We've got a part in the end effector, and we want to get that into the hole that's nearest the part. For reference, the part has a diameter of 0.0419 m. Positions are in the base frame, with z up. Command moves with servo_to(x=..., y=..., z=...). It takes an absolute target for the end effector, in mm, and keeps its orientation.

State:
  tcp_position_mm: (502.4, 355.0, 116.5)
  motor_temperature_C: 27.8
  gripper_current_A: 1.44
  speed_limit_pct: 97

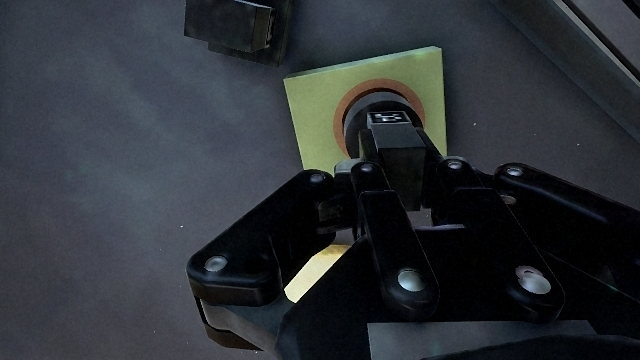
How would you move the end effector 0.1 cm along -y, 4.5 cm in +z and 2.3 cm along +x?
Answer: servo_to(x=525.4, y=354.0, z=161.5)
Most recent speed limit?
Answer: 97%
